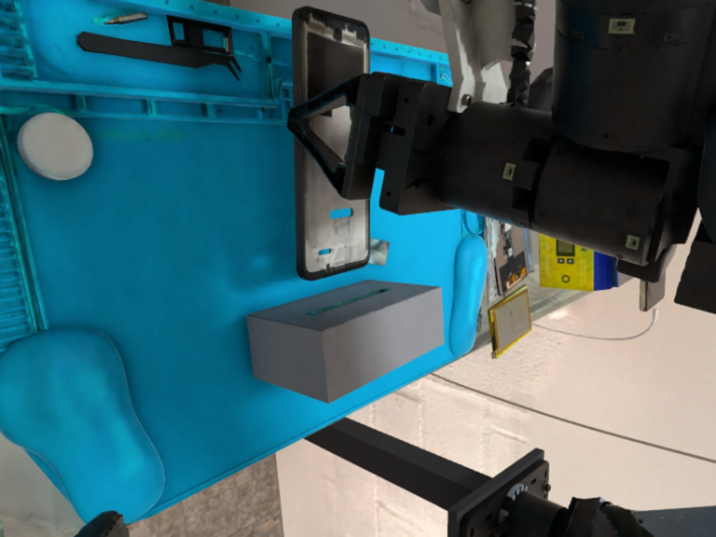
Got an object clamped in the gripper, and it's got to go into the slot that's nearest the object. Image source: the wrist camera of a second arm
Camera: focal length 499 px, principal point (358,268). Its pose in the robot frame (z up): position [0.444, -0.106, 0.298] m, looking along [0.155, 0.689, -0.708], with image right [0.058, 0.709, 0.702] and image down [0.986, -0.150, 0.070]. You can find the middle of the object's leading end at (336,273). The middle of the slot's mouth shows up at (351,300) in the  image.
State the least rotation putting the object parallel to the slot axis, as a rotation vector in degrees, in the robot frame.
[0, -3, 2]
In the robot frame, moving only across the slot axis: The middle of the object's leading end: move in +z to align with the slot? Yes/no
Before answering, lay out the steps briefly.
Move right ≈ 9.0 mm, along [-0.02, 0.74, 0.67]
Move away from the camera ≈ 3.5 mm, along [-0.02, 0.67, -0.74]
z: 9.0 × 0.67 + 3.5 × -0.74 = 3.4 mm
Answer: yes
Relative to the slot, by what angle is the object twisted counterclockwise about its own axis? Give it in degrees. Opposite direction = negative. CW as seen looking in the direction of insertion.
5
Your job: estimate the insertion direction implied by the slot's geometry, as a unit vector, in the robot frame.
[1.00, 0.02, 0.00]
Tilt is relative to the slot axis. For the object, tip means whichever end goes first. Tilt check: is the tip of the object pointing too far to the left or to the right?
left
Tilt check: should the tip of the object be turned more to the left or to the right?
right
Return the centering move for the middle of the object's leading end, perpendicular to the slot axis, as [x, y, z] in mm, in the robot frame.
[-0.2, 9.0, 3.4]
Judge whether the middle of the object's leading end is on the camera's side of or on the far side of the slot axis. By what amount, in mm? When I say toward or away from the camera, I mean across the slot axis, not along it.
Unclear from this view: probably between 8.0 mm to the camera's side and 5.0 mm to the far side. I'd look again from closer, or from another side.
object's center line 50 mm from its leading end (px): (334,201)
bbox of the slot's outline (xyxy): [309, 289, 387, 314]
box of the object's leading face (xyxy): [300, 265, 367, 282]
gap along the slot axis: 21.3 mm
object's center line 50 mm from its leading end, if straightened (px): (330,201)
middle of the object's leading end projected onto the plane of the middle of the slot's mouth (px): (338,303)
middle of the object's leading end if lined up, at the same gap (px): (348,271)
